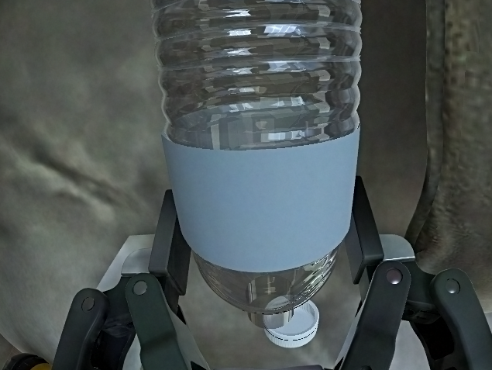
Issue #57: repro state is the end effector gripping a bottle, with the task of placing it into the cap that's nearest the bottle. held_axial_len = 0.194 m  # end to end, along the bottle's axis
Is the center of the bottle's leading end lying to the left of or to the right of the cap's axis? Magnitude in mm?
left, 10.1 mm
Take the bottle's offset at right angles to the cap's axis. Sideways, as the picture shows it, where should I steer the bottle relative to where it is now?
Further right
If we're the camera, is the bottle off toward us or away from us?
away from us
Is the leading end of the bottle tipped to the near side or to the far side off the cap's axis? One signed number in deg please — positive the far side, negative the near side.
-0.2
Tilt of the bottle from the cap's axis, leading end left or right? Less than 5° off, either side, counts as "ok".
ok
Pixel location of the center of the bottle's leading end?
[270, 311]
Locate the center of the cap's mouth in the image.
[290, 314]
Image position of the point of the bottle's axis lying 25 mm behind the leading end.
[268, 274]
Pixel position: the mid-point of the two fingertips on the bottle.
[264, 187]
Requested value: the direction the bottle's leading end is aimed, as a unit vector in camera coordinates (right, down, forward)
[0.05, 0.85, 0.53]
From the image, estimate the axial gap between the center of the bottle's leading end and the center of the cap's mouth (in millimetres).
1.2 mm
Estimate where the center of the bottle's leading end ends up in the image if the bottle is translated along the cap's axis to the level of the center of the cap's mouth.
[270, 312]
